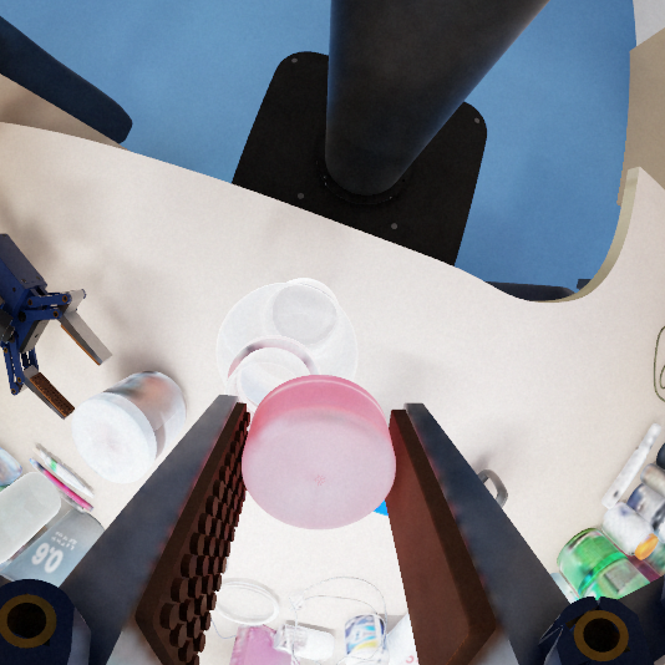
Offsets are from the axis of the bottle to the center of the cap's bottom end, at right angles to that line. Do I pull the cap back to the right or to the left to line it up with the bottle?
left
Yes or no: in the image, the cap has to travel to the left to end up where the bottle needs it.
Yes
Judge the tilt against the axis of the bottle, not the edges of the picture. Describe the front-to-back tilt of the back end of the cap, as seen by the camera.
Leaning away from the camera
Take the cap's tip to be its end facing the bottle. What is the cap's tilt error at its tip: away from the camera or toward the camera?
The tip is off by 4° toward the camera.
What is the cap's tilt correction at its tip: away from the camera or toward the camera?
The tip needs 4° away from the camera.
